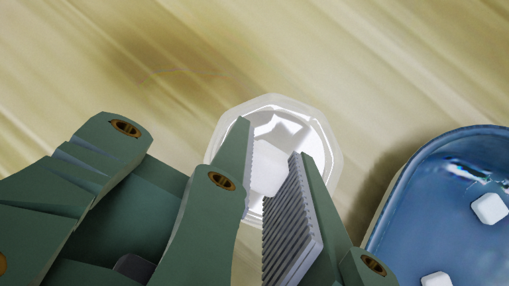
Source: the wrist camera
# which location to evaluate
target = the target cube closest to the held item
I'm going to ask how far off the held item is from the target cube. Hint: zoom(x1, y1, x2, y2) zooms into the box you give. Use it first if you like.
zoom(210, 110, 320, 220)
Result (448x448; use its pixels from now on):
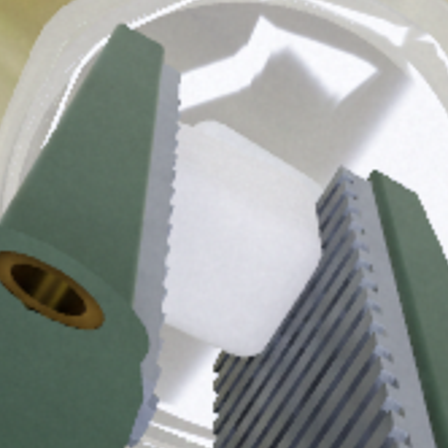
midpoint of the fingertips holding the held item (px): (202, 230)
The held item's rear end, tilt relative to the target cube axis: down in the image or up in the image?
down
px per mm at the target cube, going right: 9.8
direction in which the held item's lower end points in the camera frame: [0.03, -0.29, 0.96]
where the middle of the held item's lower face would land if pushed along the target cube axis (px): (208, 213)
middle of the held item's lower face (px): (210, 205)
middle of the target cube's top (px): (227, 216)
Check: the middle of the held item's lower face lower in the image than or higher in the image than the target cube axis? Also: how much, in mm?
0.3 mm higher
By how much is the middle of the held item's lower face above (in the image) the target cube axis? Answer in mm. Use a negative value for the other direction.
0.3
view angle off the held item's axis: 19°
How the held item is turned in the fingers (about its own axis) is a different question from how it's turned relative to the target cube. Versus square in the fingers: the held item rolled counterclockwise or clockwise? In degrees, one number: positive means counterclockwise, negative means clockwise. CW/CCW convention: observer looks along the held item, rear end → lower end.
3
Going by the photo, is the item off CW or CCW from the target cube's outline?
It's off 5° CCW.
